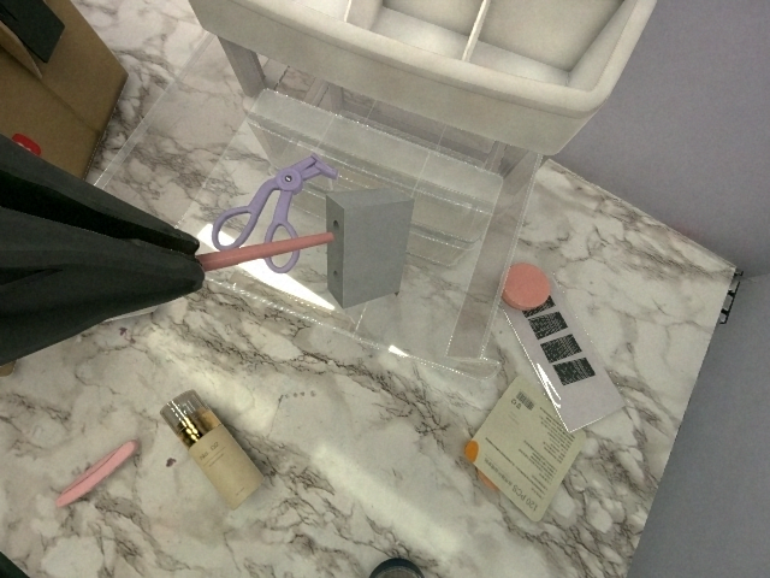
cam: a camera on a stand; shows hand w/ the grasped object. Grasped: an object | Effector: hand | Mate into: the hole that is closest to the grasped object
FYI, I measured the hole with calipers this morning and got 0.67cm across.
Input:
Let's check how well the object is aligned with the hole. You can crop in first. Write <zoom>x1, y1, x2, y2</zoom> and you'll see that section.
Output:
<zoom>220, 180, 350, 310</zoom>
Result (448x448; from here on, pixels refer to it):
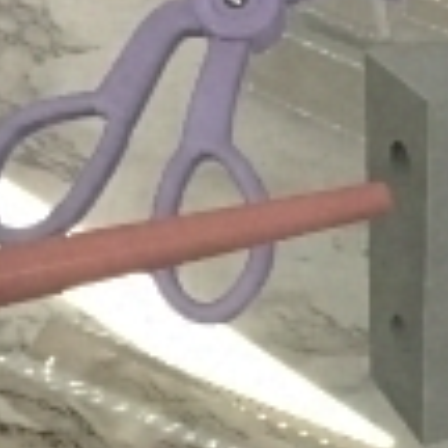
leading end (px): [387, 197]
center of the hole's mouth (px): [400, 164]
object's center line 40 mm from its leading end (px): [70, 261]
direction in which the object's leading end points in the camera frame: [0.83, -0.28, 0.49]
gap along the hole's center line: 5.3 mm
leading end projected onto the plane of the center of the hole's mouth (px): [423, 191]
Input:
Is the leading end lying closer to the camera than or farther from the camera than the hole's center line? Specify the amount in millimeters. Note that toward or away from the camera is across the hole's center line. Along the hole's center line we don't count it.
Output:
closer, 5.8 mm
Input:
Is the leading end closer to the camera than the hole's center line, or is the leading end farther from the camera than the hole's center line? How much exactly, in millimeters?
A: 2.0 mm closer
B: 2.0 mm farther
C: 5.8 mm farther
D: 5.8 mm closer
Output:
D
